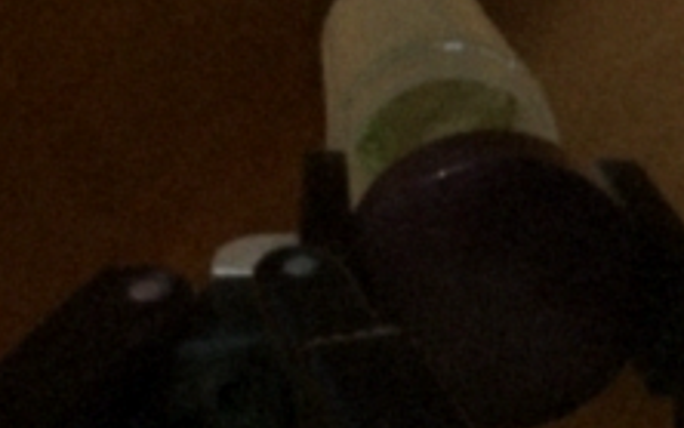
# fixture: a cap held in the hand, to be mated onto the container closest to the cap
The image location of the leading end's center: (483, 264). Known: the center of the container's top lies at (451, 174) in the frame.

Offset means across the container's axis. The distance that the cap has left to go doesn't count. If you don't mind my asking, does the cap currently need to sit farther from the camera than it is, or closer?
closer
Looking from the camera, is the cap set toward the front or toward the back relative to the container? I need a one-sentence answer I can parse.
It is set toward the back.
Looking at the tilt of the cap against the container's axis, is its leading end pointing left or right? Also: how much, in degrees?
0.0 degrees
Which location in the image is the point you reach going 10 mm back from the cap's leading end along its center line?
(495, 297)
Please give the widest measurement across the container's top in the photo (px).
226 px
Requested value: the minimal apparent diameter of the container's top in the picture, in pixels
204 px
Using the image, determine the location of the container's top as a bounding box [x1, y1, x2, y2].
[338, 65, 562, 276]
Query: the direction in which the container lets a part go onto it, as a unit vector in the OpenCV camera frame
[-0.03, -0.27, 0.96]
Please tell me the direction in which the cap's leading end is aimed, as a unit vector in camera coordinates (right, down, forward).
[-0.03, -0.26, 0.96]
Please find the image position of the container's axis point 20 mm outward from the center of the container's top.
(469, 225)
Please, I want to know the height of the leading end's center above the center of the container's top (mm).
20.1 mm
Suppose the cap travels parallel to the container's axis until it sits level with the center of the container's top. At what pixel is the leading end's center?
(464, 208)
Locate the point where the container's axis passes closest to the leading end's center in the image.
(469, 225)
